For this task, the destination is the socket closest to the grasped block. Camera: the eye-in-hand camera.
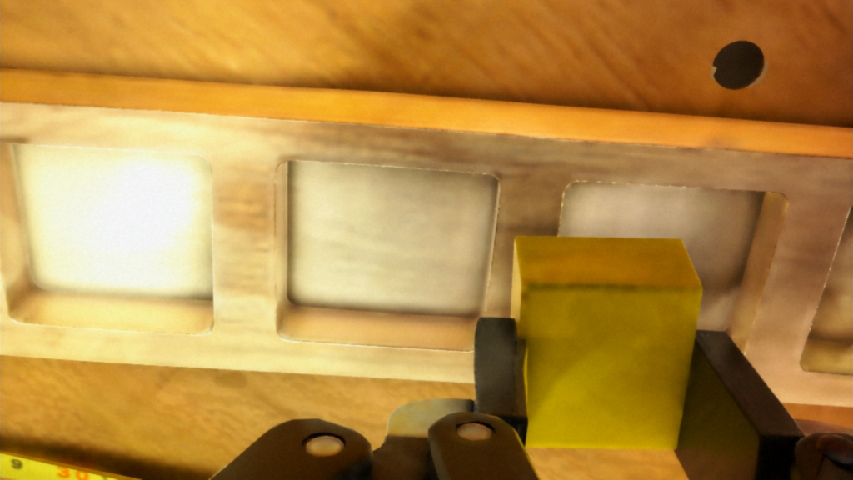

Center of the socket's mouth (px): (658, 278)
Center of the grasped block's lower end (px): (590, 317)
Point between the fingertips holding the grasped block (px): (594, 368)
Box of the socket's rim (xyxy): [539, 178, 789, 368]
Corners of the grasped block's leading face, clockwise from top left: (514, 234), (682, 236), (659, 393), (505, 391)
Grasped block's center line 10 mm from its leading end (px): (598, 349)
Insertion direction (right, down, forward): [0.01, -0.49, 0.87]
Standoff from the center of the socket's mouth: 10.8 mm
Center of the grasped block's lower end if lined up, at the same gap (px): (670, 311)
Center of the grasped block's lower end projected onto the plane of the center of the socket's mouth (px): (582, 284)
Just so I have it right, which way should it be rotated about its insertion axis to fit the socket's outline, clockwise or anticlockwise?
Clockwise
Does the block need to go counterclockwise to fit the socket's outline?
No
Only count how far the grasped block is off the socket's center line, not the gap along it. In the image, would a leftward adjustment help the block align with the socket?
No
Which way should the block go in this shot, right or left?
It should go right.
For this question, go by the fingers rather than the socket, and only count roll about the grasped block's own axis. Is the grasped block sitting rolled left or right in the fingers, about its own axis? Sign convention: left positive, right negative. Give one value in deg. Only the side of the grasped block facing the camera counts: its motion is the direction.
3
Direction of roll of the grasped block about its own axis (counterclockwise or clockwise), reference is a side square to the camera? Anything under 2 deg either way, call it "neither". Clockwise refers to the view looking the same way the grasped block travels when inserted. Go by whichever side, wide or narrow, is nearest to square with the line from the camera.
Clockwise
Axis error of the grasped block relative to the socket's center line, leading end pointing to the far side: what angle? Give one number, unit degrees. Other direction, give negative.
2
